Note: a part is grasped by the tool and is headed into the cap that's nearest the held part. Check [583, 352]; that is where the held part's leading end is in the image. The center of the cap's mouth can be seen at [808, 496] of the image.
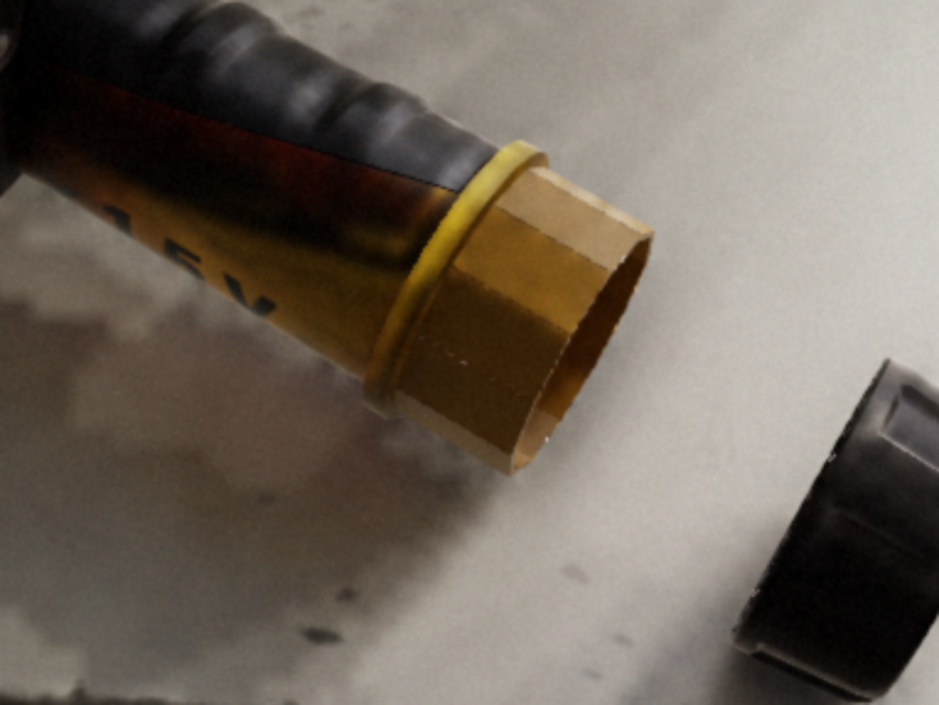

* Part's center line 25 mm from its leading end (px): [452, 277]
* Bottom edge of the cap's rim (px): [734, 628]
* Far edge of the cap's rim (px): [806, 495]
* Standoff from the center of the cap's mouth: 43 mm
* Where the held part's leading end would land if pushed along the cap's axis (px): [814, 485]
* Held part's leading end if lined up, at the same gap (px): [579, 364]
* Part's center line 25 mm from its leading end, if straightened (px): [452, 276]
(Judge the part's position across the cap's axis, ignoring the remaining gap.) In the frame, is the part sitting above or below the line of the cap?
Above
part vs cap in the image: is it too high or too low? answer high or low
high
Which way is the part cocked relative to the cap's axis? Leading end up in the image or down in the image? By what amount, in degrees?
0°
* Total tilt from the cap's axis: 1°
